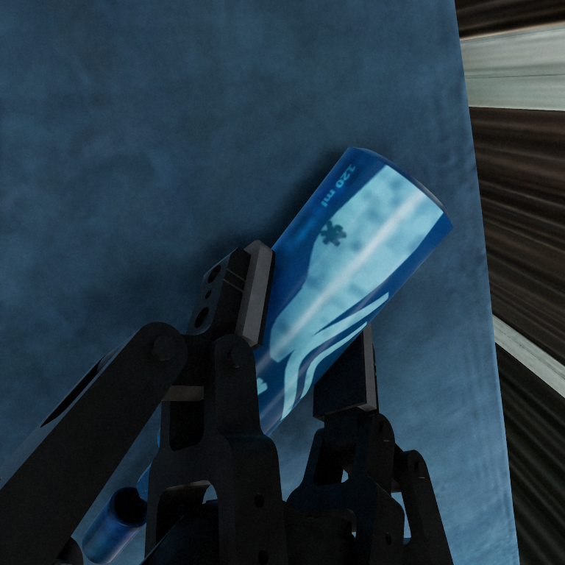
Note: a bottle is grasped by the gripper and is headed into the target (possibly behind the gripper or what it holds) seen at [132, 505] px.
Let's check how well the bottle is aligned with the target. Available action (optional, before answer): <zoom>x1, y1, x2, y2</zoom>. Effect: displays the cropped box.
<zoom>80, 455, 190, 565</zoom>
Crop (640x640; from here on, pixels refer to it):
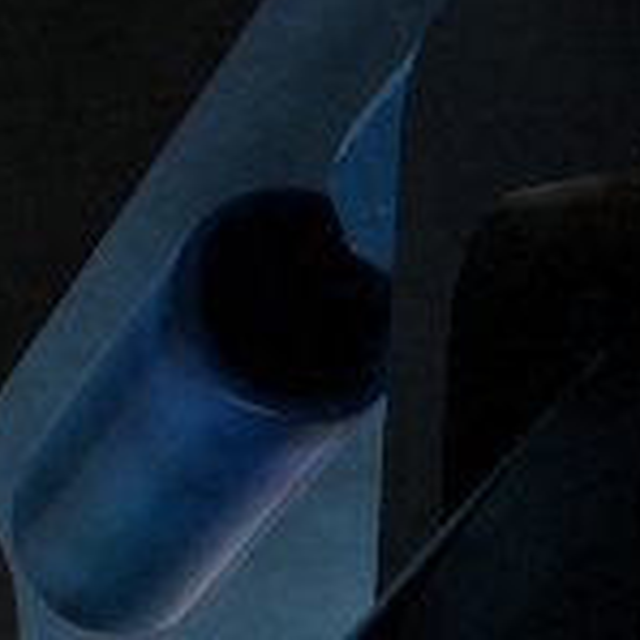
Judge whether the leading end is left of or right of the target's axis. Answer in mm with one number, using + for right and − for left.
2.1
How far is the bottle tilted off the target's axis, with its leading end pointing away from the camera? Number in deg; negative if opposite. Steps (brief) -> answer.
If it were straight, the bottle would be seen about 46° from end-on
It's seen about 46° from end-on
Its back end leans 46 - 46 = 0°
So: 0
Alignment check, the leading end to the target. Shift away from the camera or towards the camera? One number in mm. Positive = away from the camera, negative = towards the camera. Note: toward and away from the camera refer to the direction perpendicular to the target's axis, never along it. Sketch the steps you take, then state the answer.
Leading end at (417, 198), target at (302, 293)
Gap along the axis ≈ 14.0 mm
Pushed straight in, it lands at (311, 331)
Its miss has a component of 23.8 px towards the camera
Scale that way ≈ 12.63 px/mm
Offset = 23.8 / 12.63 = 1.9 mm
So: 1.9
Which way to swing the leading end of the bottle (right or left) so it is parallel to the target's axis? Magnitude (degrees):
1° right
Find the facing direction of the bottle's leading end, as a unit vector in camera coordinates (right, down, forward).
[-0.61, 0.77, 0.20]
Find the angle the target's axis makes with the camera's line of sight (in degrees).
43
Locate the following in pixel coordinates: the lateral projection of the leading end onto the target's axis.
(407, 161)
